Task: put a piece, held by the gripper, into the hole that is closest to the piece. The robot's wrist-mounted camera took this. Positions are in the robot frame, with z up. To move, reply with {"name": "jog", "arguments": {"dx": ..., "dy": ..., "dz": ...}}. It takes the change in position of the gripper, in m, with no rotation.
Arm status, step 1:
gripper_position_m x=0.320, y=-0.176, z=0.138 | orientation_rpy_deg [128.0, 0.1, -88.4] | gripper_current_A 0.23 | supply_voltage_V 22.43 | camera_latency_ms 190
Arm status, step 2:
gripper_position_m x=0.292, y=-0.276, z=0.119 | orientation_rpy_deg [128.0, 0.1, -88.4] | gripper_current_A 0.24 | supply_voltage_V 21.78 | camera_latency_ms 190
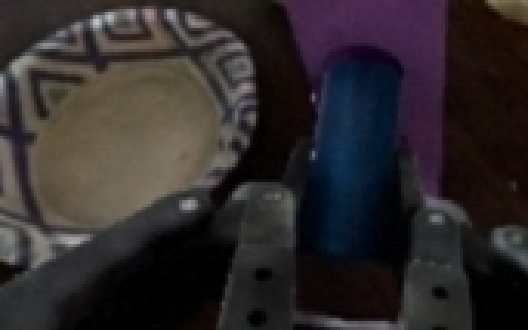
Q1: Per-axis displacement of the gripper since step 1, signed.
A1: x=-0.028, y=-0.100, z=-0.019
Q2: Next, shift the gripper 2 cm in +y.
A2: {"name": "jog", "arguments": {"dx": 0.000, "dy": 0.020, "dz": 0.000}}
